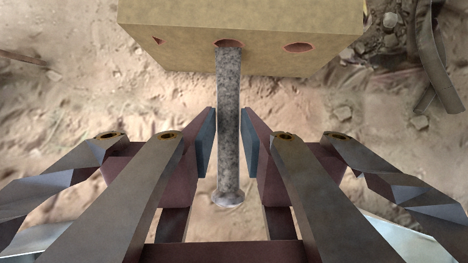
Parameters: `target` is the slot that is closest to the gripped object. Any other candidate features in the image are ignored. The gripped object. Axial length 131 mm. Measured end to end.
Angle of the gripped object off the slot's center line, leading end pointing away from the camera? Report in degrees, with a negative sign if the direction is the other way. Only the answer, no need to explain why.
4

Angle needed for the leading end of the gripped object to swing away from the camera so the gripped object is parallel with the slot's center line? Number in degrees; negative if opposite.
-4

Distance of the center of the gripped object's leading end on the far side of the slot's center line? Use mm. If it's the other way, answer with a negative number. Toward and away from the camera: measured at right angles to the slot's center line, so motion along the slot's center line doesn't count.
-0.1

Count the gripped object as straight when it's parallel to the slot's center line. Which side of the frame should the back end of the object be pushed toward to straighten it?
Left

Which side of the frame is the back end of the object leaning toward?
Right

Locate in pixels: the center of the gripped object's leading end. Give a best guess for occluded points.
[228, 47]

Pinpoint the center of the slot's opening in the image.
[228, 44]

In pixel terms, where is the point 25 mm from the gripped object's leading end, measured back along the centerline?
[228, 74]

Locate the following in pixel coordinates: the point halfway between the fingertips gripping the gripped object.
[228, 120]

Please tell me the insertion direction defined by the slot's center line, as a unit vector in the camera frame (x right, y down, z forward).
[0.05, -1.00, 0.05]

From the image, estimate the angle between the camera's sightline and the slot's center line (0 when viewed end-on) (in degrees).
55°

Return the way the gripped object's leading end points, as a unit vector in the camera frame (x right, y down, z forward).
[-0.01, -0.99, 0.11]

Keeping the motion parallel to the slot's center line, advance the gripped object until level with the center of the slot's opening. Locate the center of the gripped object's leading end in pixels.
[228, 44]

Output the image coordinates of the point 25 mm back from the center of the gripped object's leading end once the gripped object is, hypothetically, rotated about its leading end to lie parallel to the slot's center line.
[226, 75]
